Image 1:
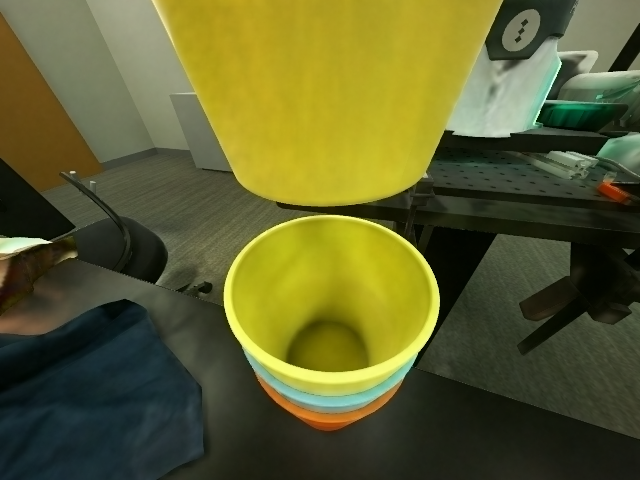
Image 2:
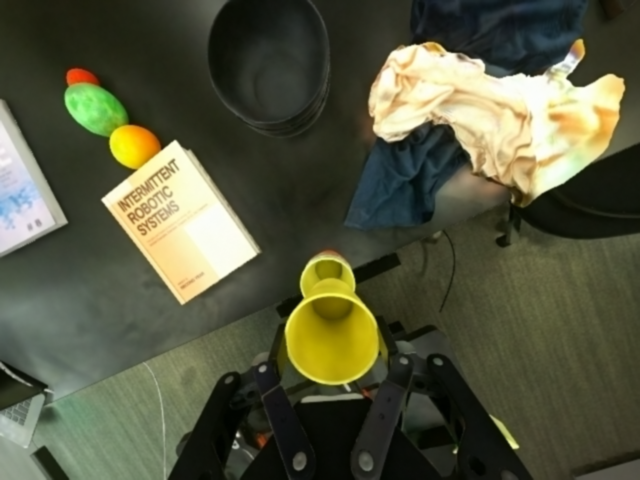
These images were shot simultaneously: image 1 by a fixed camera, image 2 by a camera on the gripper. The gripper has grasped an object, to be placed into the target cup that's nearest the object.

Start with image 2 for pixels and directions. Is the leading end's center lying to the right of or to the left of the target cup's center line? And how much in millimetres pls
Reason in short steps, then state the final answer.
Leading end at (331, 299), target cup at (327, 284)
Gap along the axis ≈ 37.1 mm
Pushed straight in, it lands at (331, 288)
Its miss has a component of 4.4 px to the right
Scale that way ≈ 0.7 px/mm
Offset = 4.4 / 0.7 = 6.3 mm
So: Right, 6.3 mm

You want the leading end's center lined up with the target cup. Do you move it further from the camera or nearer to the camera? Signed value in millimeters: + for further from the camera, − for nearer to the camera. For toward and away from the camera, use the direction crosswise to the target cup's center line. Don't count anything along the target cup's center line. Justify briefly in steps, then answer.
Image 2: leading end at (331, 299), target cup at (327, 284)
Image 1: leading end at (328, 163), target cup at (329, 266)
Let g be the gap along the axis, d the offset away from image 2's camera, and s the offset to the right in image 2
s ≈ 6.3 mm
In image 2 it looks 17.8 mm out along the axis: 0.35 g + 0.94 d - 0.03 s = 17.8
In image 1 it looks 32.0 mm out along the axis: 0.7 g + 0.52 d + 0.48 s = 32.0
Solving: g = 37.6 mm, d = 5.1 mm
So: -5.1

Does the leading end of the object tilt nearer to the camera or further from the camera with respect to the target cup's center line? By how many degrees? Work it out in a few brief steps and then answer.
Leading end at (331, 299)
50 mm back along its center line: (331, 319)
If it were straight, that would be at (331, 321)
The difference has a component of 1.8 px nearer to the camera
At about 0.95 px/mm, that's 1.8 / 0.95 = 1.9 mm
Its back end leans asin(1.9 / 50) = 2° that way, so its leading end points further from the camera
So: Further, 2°
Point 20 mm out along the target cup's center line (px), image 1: (330, 224)
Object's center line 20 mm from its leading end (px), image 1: (327, 84)
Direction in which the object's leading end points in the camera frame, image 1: [0.04, 0.77, 0.63]
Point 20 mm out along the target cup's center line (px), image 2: (327, 290)
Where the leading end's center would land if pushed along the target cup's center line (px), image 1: (327, 252)

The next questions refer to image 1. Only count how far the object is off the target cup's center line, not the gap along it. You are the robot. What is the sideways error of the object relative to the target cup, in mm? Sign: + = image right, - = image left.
-0.8 mm

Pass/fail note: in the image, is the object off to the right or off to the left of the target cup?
Off to the left

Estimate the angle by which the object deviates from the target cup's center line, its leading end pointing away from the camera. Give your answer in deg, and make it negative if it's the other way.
+1
